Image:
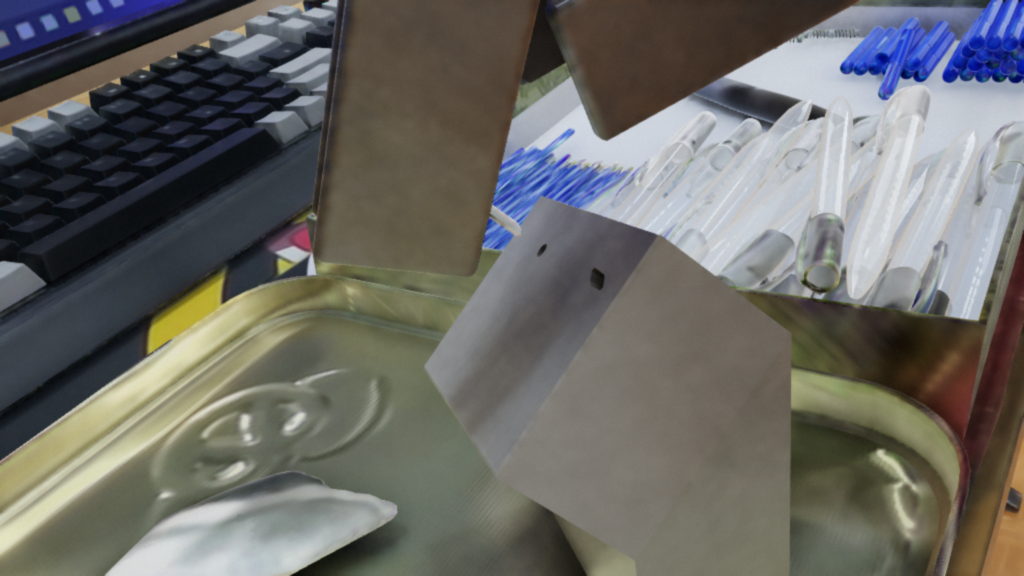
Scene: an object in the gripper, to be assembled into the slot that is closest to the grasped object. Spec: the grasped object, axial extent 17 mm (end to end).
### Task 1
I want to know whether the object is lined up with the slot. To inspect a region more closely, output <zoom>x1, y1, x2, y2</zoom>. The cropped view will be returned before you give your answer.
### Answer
<zoom>450, 160, 610, 320</zoom>
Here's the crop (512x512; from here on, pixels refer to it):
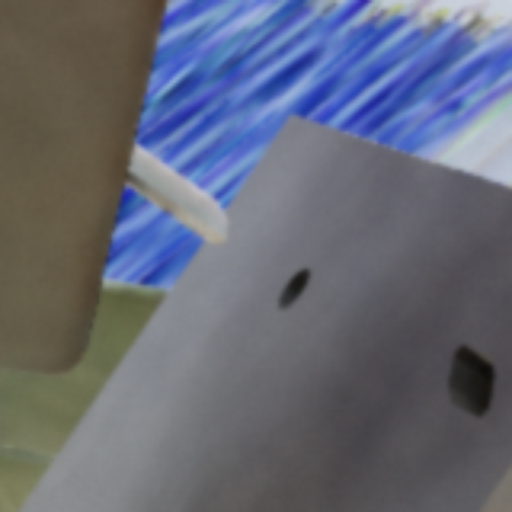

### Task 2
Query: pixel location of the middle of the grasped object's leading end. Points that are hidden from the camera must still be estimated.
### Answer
(221, 227)

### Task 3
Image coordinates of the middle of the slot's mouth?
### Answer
(471, 380)

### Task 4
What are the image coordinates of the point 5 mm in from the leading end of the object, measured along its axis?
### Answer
(147, 175)

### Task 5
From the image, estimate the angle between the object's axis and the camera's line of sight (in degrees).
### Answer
73 degrees

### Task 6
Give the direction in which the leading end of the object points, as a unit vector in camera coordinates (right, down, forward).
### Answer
[0.78, 0.53, 0.32]

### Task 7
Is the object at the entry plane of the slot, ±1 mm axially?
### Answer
No

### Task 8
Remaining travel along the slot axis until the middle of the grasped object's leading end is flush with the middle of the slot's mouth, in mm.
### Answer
16 mm

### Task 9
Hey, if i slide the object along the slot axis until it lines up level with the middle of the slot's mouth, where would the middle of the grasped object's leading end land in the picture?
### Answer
(452, 391)

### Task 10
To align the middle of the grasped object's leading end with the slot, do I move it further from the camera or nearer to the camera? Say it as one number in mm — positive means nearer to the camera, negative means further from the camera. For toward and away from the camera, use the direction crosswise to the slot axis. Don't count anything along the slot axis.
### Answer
1

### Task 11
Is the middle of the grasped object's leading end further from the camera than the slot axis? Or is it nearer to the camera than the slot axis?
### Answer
Further

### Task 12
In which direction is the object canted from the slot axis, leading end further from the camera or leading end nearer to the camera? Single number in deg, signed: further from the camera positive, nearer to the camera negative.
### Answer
0
